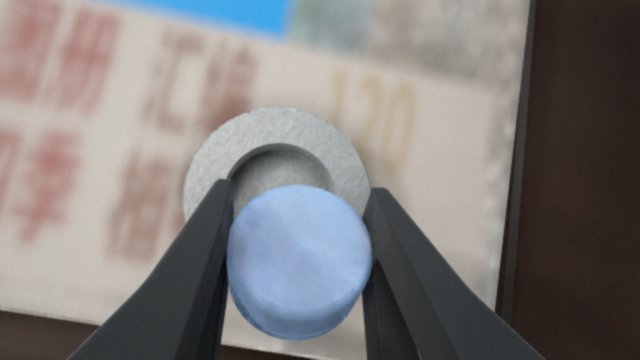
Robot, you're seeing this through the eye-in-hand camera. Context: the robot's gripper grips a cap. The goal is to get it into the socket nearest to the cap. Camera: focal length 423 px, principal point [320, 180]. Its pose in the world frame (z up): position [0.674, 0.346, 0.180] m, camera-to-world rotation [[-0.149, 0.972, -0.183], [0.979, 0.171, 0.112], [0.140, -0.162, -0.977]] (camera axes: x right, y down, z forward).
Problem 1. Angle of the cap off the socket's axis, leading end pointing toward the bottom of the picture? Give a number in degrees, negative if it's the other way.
25

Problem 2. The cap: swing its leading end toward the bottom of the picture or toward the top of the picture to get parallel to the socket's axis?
up

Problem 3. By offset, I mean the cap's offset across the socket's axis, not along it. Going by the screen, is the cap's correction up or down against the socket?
The correction is up on the screen.

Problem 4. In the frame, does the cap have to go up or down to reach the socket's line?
It has to go up in the frame.

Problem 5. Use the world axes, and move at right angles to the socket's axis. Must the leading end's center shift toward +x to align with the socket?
no

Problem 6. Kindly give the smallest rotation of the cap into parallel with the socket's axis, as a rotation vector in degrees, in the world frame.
[-4, 25, 0]

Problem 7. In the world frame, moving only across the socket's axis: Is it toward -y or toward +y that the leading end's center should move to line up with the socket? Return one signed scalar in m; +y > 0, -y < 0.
-0.0055

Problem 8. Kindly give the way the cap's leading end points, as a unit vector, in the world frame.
[0.42, 0.06, -0.91]

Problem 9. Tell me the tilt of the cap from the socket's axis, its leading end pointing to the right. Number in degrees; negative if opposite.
0

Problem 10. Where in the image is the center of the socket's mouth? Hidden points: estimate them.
[280, 198]

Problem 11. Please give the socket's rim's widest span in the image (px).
114

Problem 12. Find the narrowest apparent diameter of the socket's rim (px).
112

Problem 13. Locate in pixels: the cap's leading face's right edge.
[359, 273]

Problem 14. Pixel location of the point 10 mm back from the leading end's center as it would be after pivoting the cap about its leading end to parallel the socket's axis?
[299, 275]

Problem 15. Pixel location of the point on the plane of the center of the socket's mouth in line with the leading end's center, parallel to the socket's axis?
[286, 267]
